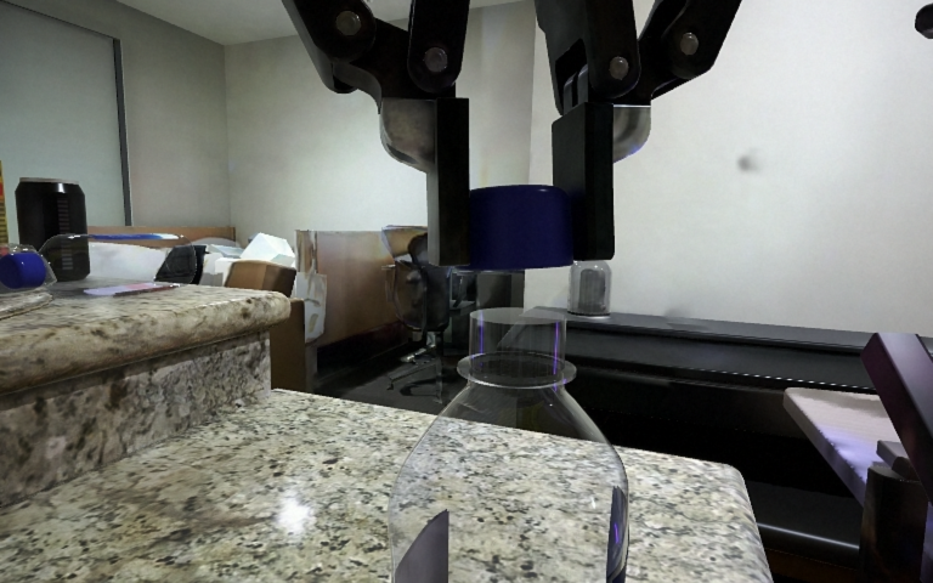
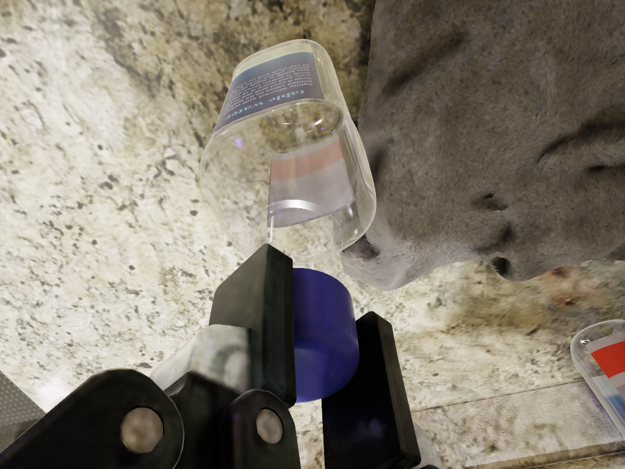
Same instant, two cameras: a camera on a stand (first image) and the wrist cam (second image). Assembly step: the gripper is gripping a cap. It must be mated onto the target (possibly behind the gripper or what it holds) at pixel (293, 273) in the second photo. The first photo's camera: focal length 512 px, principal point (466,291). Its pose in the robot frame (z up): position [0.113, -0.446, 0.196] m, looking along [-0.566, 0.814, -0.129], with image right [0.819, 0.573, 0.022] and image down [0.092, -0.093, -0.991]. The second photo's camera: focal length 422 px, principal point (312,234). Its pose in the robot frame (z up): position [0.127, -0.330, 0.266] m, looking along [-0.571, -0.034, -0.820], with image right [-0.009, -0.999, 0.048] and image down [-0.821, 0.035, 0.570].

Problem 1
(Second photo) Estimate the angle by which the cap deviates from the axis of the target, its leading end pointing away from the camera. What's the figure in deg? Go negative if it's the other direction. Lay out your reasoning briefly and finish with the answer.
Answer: Leading end at (294,309)
20 mm back along its center line: (295,375)
If it were straight, that would be at (295,371)
The difference has a component of 4.4 px farther from the camera
At about 2.76 px/mm, that's 4.4 / 2.76 = 1.6 mm
Its tail end leans asin(1.6 / 20) = 5° that way, so its leading end points closer to the camera
So: -5
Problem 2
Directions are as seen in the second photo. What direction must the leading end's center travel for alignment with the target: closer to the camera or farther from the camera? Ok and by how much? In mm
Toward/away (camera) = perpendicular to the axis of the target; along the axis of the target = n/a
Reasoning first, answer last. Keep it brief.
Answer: The second photo: leading end at (294,309), target at (293,273)
The first photo: leading end at (513,267), target at (517,315)
Let g be the gap along the axis, d the offset away from the second photo's camera, and s the offset to the right in the second photo
s ≈ 0.0 mm
In the second photo it looks 9.5 mm out along the axis: 0.64 g + 0.77 d = 9.5
In the first photo it looks 12.5 mm out along the axis: 0.99 g + 0.09 d - 0.15 s = 12.5
Solving: g = 12.4 mm, d = 2.0 mm
So: closer, 2.0 mm
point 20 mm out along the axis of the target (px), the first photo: (520,239)
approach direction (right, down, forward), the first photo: [-0.02, 0.99, 0.13]
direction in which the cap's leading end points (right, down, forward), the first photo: [0.04, 1.00, 0.08]
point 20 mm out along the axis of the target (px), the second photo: (294,324)
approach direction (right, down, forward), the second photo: [-0.05, -0.57, 0.82]
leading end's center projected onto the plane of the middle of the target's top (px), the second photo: (293,278)
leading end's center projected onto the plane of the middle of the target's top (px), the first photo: (511,314)
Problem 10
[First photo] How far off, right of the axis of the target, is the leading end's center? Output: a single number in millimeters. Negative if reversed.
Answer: -1.6
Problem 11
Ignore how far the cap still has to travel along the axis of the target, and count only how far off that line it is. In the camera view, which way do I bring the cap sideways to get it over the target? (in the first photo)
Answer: To the right
